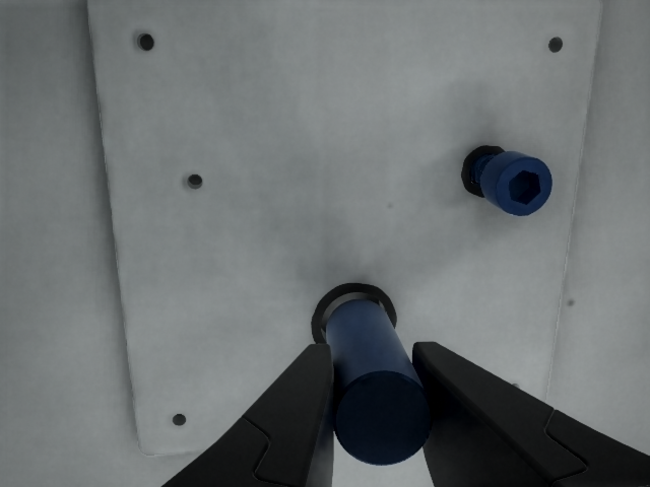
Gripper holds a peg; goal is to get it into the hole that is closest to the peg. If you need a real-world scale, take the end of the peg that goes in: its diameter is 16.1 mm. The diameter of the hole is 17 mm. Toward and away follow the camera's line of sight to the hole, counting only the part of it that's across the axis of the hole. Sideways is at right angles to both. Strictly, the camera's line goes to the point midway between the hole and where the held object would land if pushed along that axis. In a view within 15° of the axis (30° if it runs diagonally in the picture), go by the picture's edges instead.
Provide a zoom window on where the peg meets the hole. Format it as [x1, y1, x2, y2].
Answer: [260, 217, 530, 487]
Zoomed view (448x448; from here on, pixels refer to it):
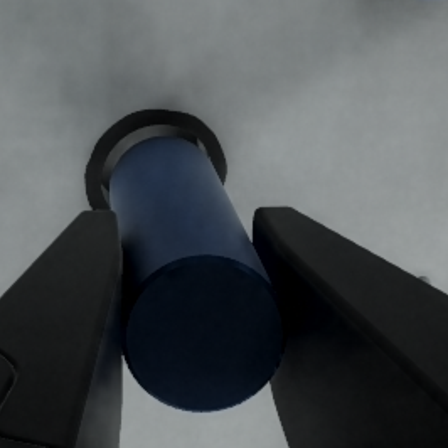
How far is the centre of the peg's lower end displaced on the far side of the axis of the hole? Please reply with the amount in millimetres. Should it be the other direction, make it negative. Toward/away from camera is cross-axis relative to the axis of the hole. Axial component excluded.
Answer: -0.1
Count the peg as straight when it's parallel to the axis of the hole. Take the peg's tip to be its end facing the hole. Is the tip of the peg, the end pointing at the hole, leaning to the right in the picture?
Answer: Yes
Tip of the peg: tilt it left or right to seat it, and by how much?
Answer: Left by 3°
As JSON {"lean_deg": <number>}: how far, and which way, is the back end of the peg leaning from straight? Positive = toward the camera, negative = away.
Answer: {"lean_deg": 13}
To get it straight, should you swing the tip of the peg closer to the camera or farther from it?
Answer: closer
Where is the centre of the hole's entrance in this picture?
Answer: (156, 176)
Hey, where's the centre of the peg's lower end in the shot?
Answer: (163, 188)
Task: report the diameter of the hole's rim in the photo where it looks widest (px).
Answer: 113 px
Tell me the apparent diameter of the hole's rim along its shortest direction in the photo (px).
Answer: 99 px
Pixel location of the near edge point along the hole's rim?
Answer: (134, 130)
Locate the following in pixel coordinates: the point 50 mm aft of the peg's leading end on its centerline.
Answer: (204, 334)
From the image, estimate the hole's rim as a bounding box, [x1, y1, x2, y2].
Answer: [101, 124, 211, 227]
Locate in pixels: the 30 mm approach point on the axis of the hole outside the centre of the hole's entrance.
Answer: (208, 284)
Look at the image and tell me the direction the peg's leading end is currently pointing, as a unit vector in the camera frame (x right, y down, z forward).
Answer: [-0.02, -0.13, 0.99]
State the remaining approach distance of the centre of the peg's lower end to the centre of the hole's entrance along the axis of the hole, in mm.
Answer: 4.0 mm
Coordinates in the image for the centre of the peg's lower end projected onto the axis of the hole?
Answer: (162, 188)
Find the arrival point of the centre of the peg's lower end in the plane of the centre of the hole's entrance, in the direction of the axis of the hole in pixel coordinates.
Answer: (157, 176)
